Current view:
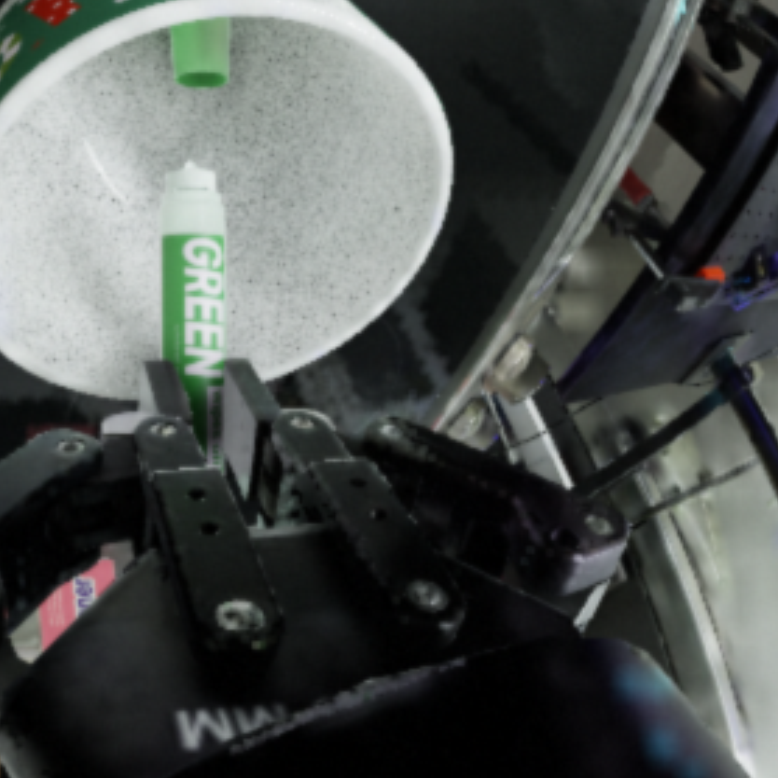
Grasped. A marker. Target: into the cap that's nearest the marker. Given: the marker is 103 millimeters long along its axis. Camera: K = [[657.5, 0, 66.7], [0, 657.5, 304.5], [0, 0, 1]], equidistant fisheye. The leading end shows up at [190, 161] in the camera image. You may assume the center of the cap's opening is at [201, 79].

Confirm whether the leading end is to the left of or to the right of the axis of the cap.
Left

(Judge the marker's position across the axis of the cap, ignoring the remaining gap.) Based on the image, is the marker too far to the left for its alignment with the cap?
Yes

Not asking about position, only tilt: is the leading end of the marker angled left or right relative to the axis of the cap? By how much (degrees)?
Left, 1°

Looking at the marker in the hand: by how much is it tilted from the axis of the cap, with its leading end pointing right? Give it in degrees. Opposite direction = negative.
-1

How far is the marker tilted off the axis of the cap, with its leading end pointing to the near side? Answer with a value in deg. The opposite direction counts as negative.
-1

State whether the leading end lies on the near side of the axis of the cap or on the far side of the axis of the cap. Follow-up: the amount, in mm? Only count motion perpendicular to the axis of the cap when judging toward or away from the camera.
Unclear from this view: somewhere between 13.0 mm to the near side and 2.0 mm to the near side. I'd look again from closer, or from another side.
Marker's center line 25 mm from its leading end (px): [192, 252]
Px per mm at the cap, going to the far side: 1.1
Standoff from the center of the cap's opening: 24.9 mm
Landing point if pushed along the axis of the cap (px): [188, 75]
